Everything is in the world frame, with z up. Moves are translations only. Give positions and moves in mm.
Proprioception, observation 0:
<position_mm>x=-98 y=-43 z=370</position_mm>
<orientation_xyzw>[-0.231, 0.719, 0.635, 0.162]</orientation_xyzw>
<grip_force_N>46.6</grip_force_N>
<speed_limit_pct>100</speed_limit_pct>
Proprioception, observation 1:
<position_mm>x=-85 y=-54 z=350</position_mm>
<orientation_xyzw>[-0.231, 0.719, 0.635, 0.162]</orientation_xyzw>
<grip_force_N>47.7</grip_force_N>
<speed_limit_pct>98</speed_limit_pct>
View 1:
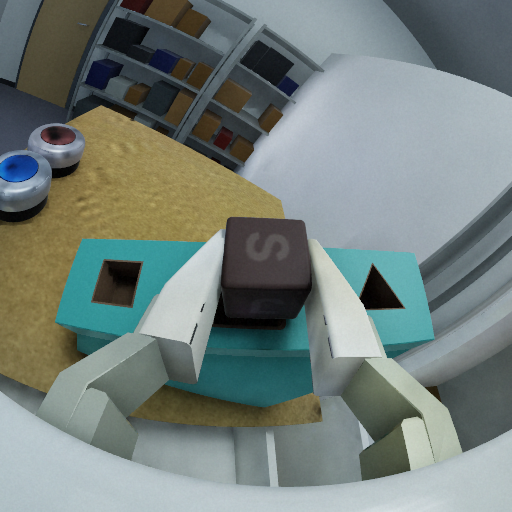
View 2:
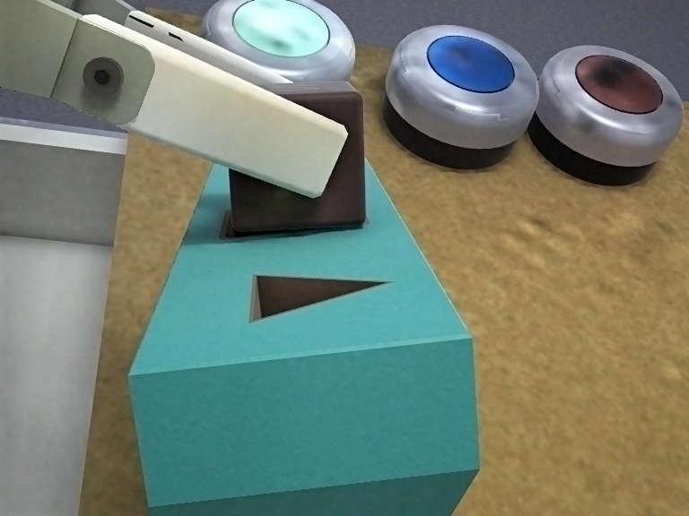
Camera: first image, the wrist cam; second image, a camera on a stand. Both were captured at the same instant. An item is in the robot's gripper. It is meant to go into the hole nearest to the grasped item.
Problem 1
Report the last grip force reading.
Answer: 47.7 N
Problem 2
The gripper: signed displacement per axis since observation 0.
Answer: x=13 y=-11 z=-20
